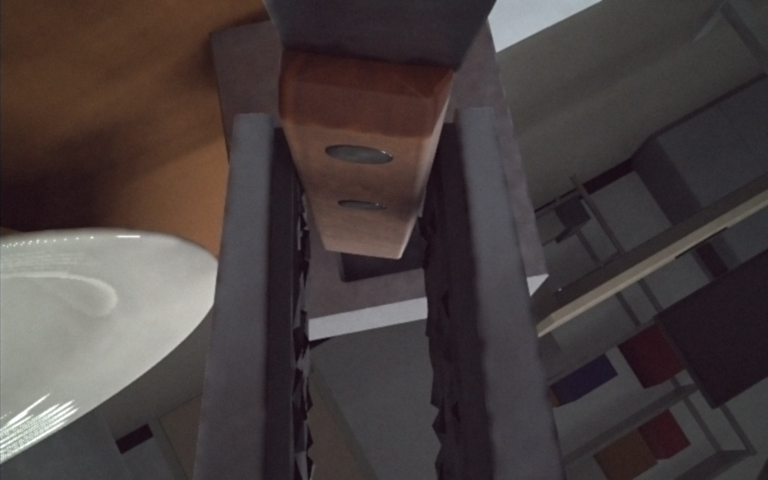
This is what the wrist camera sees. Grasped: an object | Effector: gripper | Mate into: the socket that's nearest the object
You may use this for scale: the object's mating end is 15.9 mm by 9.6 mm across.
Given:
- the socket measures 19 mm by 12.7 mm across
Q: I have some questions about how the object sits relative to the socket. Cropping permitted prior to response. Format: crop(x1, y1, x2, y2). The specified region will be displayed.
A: crop(230, 50, 510, 330)
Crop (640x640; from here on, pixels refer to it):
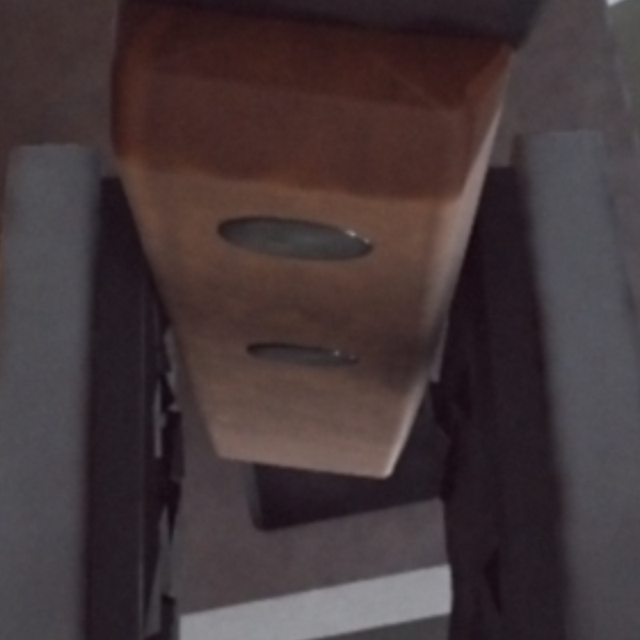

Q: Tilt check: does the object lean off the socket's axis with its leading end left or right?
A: Left

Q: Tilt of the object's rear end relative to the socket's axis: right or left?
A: Right

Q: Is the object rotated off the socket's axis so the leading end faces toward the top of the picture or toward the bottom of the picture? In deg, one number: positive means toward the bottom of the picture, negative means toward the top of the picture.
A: -5.9

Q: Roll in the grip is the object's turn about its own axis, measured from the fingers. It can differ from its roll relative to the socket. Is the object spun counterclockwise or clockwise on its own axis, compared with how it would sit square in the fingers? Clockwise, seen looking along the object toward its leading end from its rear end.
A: Clockwise

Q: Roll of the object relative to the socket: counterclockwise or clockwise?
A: Clockwise

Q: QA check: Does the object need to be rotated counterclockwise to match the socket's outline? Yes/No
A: Yes

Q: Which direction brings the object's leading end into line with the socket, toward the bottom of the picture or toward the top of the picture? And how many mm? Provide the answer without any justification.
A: Up, 0.5 mm

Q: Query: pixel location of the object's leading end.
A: [316, 413]

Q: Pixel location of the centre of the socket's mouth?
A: [343, 446]

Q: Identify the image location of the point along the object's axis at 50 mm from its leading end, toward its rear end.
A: [318, 299]

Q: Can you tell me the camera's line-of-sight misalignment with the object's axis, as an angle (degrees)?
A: 7.4°

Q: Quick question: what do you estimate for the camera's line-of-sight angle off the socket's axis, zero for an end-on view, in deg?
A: 12.6°

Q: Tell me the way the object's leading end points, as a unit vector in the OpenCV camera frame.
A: [-0.02, 0.12, 0.99]

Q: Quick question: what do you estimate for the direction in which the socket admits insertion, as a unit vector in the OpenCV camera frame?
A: [0.04, 0.22, 0.97]

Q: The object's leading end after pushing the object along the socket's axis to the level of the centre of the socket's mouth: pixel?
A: [326, 451]
